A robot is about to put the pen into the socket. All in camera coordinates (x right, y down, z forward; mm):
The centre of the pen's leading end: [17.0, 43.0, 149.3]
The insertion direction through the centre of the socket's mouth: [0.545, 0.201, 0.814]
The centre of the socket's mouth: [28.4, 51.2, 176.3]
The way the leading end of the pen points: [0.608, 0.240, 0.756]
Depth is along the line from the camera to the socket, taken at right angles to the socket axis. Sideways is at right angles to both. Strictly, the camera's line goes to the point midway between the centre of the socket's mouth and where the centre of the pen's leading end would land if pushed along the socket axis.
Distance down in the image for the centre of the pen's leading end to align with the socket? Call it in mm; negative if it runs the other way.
1

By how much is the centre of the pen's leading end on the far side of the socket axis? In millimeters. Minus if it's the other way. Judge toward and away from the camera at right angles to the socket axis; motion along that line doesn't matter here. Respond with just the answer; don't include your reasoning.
-6

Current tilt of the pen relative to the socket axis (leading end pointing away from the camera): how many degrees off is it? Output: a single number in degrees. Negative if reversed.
-4

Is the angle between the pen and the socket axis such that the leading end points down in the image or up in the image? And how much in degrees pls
down, 3°
